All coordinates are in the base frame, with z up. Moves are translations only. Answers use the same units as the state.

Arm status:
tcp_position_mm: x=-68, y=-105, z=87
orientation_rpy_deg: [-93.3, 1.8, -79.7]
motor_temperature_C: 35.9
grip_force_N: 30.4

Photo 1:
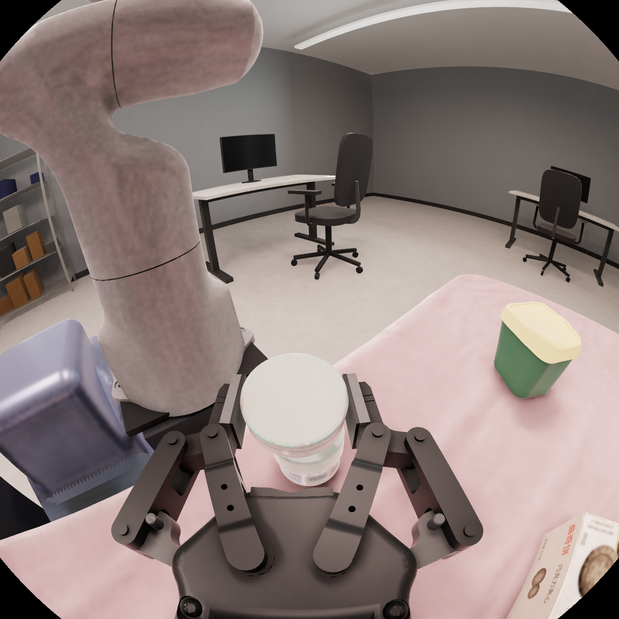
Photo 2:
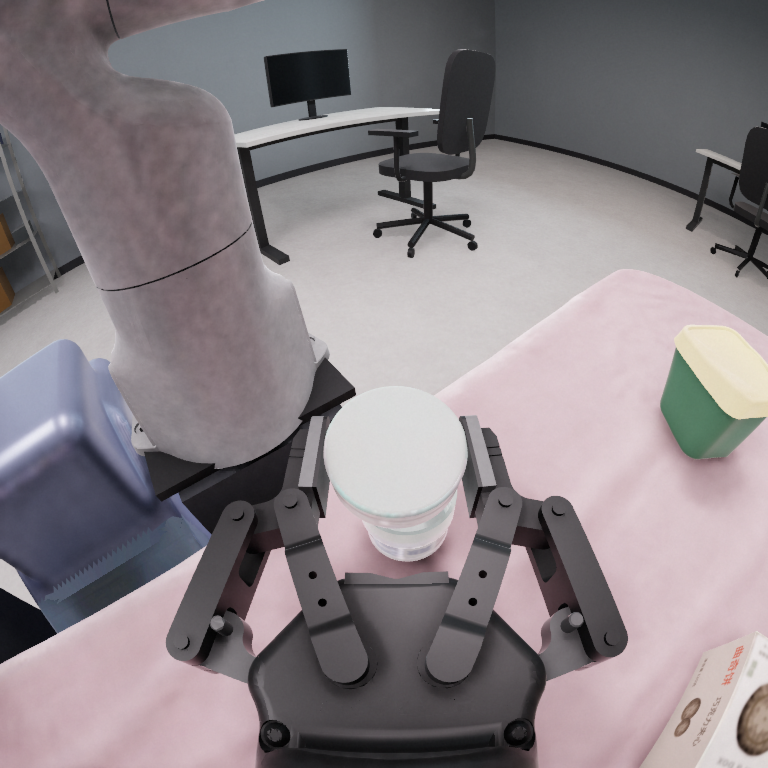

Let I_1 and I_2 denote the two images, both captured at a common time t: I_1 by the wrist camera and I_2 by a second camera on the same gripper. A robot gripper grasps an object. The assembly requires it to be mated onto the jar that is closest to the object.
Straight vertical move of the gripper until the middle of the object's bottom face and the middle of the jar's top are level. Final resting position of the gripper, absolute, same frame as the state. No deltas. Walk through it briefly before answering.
Now at x=-68, y=-105, z=87
Move by x=0, y=0, z=-33
x: -68 + 0 = -68
y: -105 + 0 = -105
z: 87 - 33 = 54
Answer: x=-68, y=-105, z=54
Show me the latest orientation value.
[-93.3, 1.8, -79.7]
